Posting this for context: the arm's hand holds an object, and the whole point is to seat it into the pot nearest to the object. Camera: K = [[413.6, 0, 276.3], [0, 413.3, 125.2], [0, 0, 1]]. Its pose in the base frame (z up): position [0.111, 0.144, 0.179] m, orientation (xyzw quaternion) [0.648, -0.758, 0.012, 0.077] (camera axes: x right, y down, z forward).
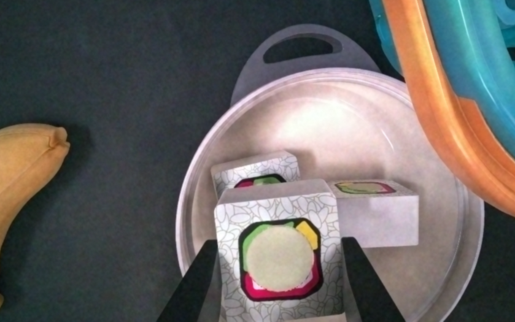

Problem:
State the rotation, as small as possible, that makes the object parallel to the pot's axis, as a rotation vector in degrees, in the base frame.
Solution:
[6, -2, 0]

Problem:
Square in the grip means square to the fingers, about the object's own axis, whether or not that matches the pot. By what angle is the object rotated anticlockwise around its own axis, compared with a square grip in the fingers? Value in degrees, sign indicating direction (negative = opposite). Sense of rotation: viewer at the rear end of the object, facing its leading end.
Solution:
4.0

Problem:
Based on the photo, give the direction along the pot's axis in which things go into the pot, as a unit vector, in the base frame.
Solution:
[0.00, 0.00, -1.00]

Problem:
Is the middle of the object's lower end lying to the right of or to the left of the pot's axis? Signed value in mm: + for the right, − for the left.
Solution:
-21.9

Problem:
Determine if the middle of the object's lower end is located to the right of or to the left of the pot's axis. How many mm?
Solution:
21.9 mm left

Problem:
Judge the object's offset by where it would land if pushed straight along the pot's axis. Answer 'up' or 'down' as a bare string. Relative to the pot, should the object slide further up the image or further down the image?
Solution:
up

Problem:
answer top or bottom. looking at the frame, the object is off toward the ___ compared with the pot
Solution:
bottom

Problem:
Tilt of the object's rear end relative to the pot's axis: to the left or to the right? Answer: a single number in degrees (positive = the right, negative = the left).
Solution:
-6.6

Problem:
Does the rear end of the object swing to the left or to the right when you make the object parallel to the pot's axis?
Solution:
right

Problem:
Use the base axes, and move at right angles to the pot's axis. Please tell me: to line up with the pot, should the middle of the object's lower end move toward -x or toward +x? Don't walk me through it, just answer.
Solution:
-x

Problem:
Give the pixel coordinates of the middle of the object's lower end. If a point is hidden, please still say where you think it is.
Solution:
(279, 235)

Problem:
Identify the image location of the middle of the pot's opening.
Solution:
(337, 227)

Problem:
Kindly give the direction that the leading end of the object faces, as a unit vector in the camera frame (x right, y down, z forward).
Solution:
[-0.02, -0.07, 1.00]

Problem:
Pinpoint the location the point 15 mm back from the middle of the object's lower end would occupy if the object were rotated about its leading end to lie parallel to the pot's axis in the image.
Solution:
(285, 252)

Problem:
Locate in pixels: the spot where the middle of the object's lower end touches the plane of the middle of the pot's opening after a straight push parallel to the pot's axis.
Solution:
(278, 232)
